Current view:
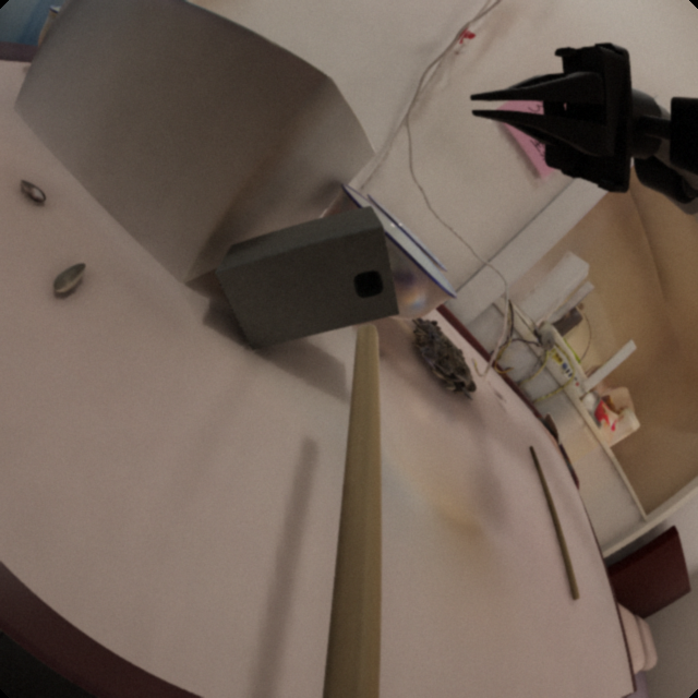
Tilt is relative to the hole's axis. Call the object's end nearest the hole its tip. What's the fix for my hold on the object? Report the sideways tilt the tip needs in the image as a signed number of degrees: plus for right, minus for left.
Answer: -6°
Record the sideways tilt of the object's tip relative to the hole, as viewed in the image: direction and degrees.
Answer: Right, 6°
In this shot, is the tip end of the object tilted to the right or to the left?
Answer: It's tilted to the right.
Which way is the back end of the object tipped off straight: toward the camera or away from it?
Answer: The back end is tipped toward the camera.
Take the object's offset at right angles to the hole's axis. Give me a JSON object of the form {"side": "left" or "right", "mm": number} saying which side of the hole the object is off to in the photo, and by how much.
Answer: {"side": "left", "mm": 4.8}
